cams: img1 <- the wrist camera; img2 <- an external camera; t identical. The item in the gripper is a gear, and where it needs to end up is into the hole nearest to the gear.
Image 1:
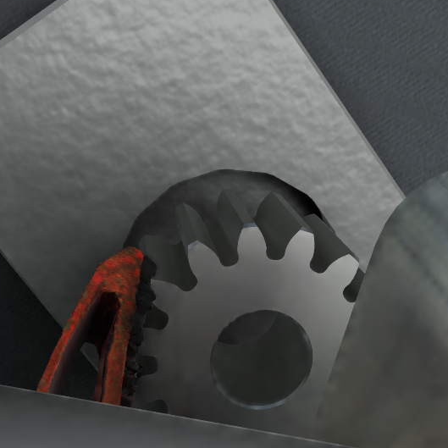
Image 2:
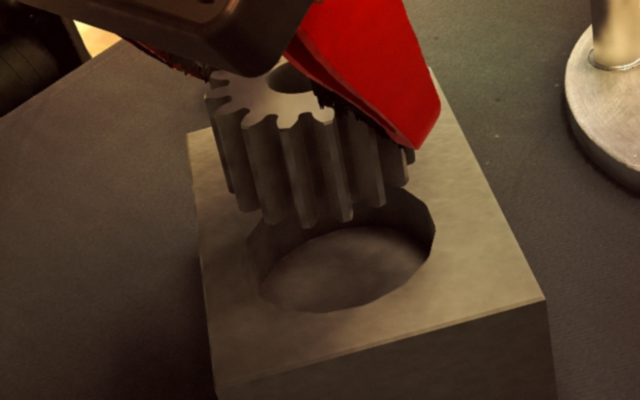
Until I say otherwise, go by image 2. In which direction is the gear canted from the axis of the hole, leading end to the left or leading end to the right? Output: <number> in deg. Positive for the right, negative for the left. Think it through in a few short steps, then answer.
Leading end at (321, 170)
20 mm back along its center line: (306, 94)
If it were straight, that would be at (301, 96)
The difference has a component of 4.8 px to the right
At about 4.67 px/mm, that's 4.8 / 4.67 = 1.0 mm
Its rear end leans asin(1.0 / 20) = 3° that way, so its leading end points to the left
So: -3
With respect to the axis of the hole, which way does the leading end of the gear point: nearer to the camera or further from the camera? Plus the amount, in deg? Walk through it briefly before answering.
Leading end at (321, 170)
20 mm back along its center line: (306, 94)
If it were straight, that would be at (301, 96)
The difference has a component of 0.8 px further from the camera
At about 2.45 px/mm, that's 0.8 / 2.45 = 0.3 mm
Its rear end leans asin(0.3 / 20) = 1° that way, so its leading end points nearer to the camera
So: 1° nearer
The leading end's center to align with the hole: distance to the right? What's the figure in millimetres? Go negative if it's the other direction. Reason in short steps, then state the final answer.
Leading end at (321, 170), hole at (336, 242)
Gap along the axis ≈ 19.1 mm
Pushed straight in, it lands at (338, 233)
Its miss has a component of 3.9 px to the right
Scale that way ≈ 4.26 px/mm
Offset = 3.9 / 4.26 = 0.9 mm
So: -0.9
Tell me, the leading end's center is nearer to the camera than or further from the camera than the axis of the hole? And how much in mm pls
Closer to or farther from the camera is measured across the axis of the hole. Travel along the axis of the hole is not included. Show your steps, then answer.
Image 2: leading end at (321, 170), hole at (336, 242)
Image 1: leading end at (237, 303), hole at (231, 280)
Let g be the gap along the axis, d the offset away from image 2's camera, and s the offset to the right in image 2
s ≈ 0.9 mm
In image 2 it looks 16.6 mm out along the axis: 0.77 g + 0.64 d = 16.6
In image 1 it looks 4.2 mm out along the axis: 0.37 g - 0.88 d - 0.3 s = 4.2
Solving: g = 19.1 mm, d = 3.0 mm
So: 3.0 mm further
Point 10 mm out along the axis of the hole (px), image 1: (236, 299)
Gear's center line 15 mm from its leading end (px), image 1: (250, 334)
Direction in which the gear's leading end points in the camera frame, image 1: [-0.15, -0.14, 0.98]
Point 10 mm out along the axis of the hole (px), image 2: (327, 209)
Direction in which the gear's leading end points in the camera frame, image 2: [0.16, 0.79, 0.59]
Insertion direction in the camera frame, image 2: [0.21, 0.77, 0.60]
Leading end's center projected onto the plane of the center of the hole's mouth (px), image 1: (226, 267)
